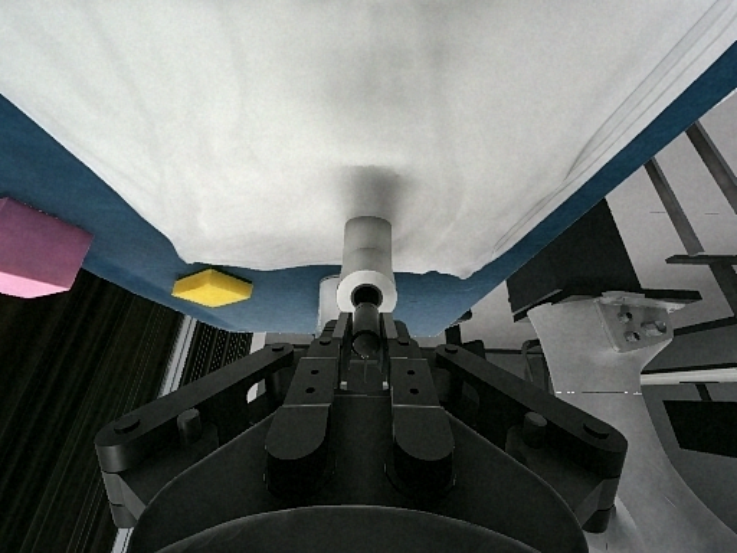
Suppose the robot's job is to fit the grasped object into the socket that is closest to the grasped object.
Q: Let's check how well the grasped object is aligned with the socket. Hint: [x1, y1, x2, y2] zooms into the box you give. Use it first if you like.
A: [300, 250, 450, 400]
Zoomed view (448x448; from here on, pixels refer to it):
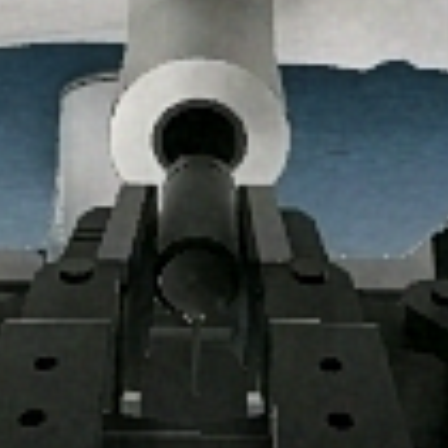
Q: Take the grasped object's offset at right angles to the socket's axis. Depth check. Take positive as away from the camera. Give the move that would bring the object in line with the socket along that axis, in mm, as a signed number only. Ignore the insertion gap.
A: +2
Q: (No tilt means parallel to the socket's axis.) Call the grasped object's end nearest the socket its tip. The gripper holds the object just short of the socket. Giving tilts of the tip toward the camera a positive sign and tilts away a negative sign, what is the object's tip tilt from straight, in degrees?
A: -12°
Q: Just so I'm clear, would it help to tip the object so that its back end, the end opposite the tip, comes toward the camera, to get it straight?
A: No
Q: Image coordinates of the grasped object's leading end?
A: (199, 188)
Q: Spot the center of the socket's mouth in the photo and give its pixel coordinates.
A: (199, 142)
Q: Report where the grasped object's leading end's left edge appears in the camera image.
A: (162, 188)
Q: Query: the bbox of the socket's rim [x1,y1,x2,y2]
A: [160, 107, 237, 175]
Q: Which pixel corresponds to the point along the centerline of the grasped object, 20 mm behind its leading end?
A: (198, 224)
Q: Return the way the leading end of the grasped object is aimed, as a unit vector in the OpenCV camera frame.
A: [0.00, -0.21, 0.98]
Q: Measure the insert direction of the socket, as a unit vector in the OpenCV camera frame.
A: [0.00, -0.41, 0.91]
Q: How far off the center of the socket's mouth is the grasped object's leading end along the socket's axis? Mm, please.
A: 25 mm
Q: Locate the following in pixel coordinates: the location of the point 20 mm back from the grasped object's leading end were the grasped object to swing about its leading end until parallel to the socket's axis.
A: (198, 243)
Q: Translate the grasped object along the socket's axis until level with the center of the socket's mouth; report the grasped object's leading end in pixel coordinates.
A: (199, 133)
